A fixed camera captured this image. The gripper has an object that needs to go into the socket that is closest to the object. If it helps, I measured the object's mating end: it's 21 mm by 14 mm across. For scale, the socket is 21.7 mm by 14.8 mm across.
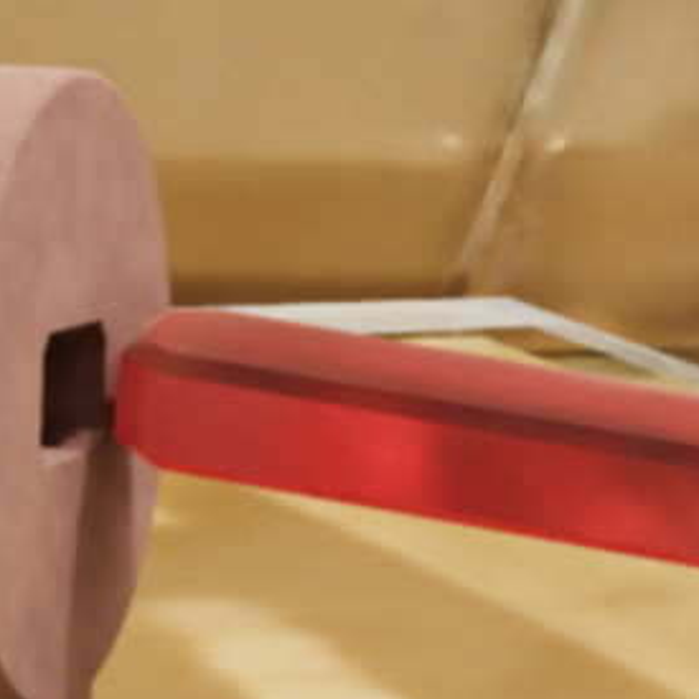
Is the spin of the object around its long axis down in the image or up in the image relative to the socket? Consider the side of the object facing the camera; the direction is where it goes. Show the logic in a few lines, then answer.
Across its leading end, its midline runs from [129, 432] to [137, 324]
Matched to the socket, that would run from [125, 434] to [141, 322]
So it's rolled about 12° down in the image
=> down
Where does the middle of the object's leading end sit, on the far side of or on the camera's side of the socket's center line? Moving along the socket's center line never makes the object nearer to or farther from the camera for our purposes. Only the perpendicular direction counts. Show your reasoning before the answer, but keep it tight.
Leading end at [133, 378], socket at [73, 392]
Gap along the axis ≈ 2.3 mm
Pushed straight in, it lands at [114, 377]
Its miss has a component of 39.2 px away from the camera
Scale that way ≈ 2.79 px/mm
Offset = 39.2 / 2.79 = 14.1 mm
=> far side
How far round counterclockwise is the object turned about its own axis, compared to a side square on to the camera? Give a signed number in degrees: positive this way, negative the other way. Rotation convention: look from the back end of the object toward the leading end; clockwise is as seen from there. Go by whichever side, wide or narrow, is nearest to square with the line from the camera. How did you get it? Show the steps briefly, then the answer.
Across its leading end, its midline runs from [129, 432] to [137, 324]
Square to the camera, that would run from [123, 434] to [144, 321]
So it's rolled about 21° counterclockwise
=> 21
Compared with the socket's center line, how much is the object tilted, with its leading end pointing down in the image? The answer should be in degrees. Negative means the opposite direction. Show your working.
Leading end at [133, 378]
50 mm back along its center line: [560, 456]
If it were straight, that would be at [563, 405]
The difference has a component of 51.0 px down in the image
At about 9.03 px/mm, that's 51.0 / 9.03 = 5.6 mm
Its back end leans asin(5.6 / 50) = 6° that way, so its leading end points up in the image
=> -6
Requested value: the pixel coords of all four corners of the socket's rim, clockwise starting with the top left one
[43, 334], [106, 318], [102, 448], [39, 469]
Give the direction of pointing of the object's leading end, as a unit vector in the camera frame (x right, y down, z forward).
[-0.96, -0.17, 0.24]
